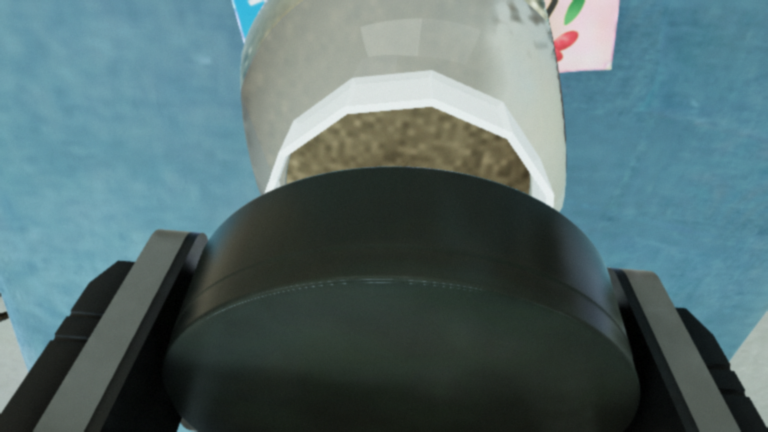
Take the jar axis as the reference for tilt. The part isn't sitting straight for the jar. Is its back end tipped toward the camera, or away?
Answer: Away
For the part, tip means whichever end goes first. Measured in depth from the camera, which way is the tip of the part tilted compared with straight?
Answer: Toward the camera
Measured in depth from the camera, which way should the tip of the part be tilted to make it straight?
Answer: Away from the camera
